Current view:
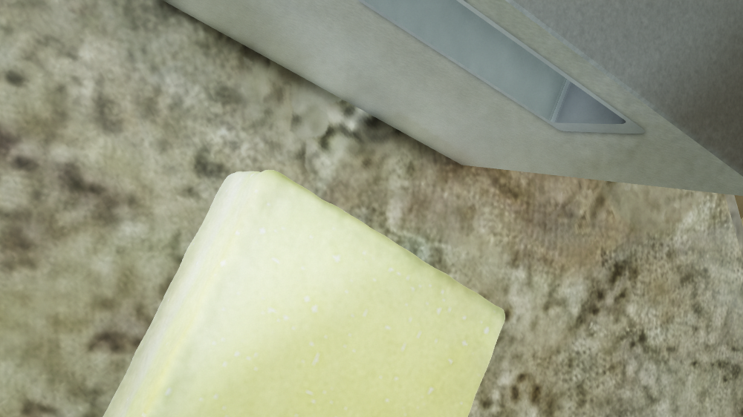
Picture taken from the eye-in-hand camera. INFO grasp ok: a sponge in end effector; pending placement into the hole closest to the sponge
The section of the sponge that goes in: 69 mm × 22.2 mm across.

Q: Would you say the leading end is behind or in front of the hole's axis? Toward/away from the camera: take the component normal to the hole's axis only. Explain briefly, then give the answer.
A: Leading end at (377, 241), hole at (476, 47)
Gap along the axis ≈ 41.8 mm
Pushed straight in, it lands at (447, 68)
Its miss has a component of 30.0 px away from the viewer
Scale that way ≈ 1.54 px/mm
Offset = 30.0 / 1.54 = 19.5 mm
Final answer: behind

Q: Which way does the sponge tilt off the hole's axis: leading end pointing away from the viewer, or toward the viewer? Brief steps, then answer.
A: Leading end at (377, 241)
30 mm back along its center line: (320, 369)
If it were straight, that would be at (325, 370)
The difference has a component of 2.7 px toward the viewer
At about 0.66 px/mm, that's 2.7 / 0.66 = 4.1 mm
Its tail end leans asin(4.1 / 30) = 8° that way, so its leading end points away from the viewer
Final answer: away

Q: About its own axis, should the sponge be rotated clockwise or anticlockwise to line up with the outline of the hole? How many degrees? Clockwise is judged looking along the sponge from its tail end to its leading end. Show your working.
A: Across its leading end, its midline runs from (248, 165) to (481, 302)
Matched to the hole, that would run from (248, 165) to (481, 302)
So it's rolled about 0°
Final answer: 0°

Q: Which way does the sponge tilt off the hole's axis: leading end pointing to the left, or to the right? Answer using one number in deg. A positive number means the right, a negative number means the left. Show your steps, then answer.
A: Leading end at (377, 241)
30 mm back along its center line: (320, 369)
If it were straight, that would be at (325, 370)
The difference has a component of 4.4 px to the left
At about 4.71 px/mm, that's 4.4 / 4.71 = 0.9 mm
Its tail end leans asin(0.9 / 30) = 2° that way, so its leading end points to the right
Final answer: 2
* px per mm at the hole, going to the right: 5.1
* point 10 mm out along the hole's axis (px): (458, 93)
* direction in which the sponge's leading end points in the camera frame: [0.40, -0.89, 0.22]
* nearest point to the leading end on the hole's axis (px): (398, 243)
